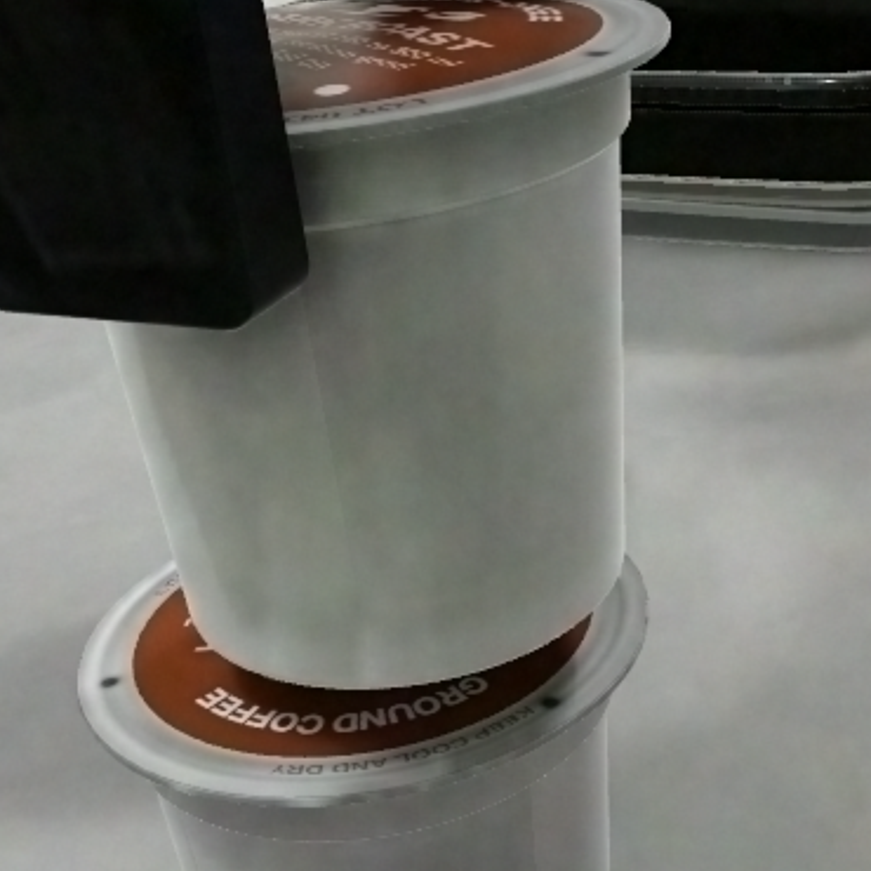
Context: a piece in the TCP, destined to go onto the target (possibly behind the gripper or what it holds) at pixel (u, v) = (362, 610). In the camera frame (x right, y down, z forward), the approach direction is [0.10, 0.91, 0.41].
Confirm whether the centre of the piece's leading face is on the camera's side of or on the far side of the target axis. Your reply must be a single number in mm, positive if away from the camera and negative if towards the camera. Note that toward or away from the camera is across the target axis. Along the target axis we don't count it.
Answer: -4.3
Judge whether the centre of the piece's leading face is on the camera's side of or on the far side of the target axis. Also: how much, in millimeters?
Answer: camera's side, 4.3 mm
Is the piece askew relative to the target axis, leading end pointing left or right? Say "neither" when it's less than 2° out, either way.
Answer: neither
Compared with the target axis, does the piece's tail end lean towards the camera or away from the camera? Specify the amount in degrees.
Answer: away, 1°
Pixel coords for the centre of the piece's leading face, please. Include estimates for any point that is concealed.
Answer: x=409, y=574
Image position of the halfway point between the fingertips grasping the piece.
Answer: x=358, y=198
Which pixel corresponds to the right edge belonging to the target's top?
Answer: x=604, y=570
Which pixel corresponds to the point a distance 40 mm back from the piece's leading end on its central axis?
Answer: x=340, y=112
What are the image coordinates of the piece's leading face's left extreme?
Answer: x=191, y=610
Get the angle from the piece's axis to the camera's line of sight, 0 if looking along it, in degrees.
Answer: 62°
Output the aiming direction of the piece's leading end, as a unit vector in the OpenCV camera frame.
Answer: [0.10, 0.91, 0.40]
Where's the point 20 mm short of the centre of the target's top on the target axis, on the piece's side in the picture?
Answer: x=329, y=405
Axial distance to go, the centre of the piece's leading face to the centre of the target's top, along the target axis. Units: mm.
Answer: 5.2 mm
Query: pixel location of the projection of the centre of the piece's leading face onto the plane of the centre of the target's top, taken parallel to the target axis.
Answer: x=417, y=626
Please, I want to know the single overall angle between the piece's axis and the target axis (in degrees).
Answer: 1°
